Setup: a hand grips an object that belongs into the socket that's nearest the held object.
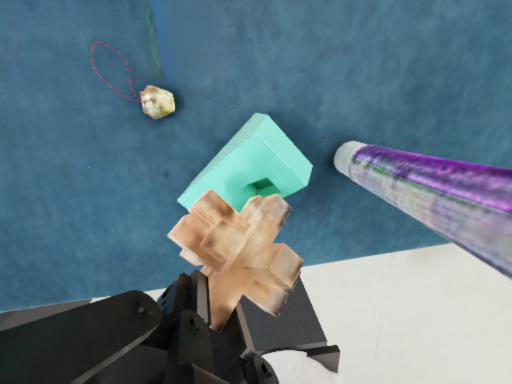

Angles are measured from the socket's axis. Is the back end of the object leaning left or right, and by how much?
Left, 7°
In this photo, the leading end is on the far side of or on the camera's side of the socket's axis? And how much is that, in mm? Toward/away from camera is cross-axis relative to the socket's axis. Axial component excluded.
camera's side, 5 mm
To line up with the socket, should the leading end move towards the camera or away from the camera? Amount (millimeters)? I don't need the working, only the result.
away, 5 mm
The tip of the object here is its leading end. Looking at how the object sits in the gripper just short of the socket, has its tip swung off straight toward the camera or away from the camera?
Its tip has swung 15° toward the camera.
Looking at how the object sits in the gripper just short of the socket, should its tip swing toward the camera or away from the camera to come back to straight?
Its tip should swing 15° away from the camera.
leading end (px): (269, 202)
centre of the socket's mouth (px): (258, 191)
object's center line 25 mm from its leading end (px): (249, 234)
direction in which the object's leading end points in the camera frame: [0.50, -0.72, 0.48]
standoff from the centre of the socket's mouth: 9 mm
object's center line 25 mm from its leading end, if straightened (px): (256, 232)
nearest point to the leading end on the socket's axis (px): (253, 200)
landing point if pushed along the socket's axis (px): (273, 193)
